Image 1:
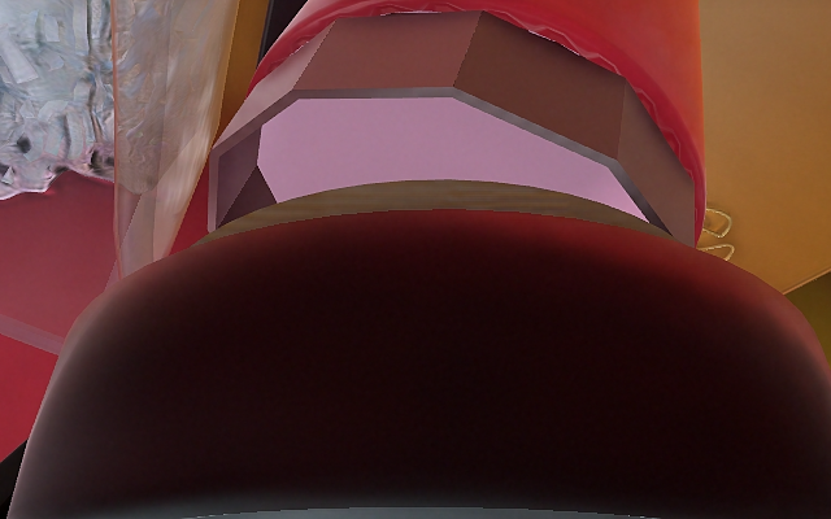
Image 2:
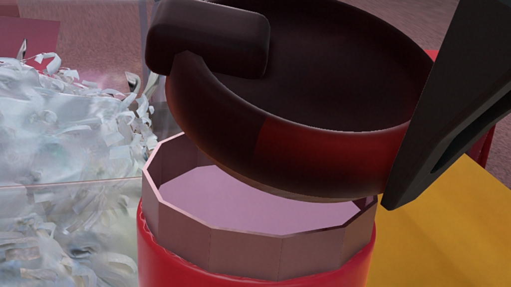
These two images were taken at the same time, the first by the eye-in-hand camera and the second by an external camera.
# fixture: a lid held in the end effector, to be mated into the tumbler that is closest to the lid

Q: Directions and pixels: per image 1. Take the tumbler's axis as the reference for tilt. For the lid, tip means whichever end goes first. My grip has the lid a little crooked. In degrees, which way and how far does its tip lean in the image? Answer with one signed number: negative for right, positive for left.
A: 14.2°
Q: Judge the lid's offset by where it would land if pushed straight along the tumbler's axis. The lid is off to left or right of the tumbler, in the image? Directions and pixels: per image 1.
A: Right
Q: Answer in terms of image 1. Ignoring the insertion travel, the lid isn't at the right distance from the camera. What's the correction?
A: Move it farther from the camera.
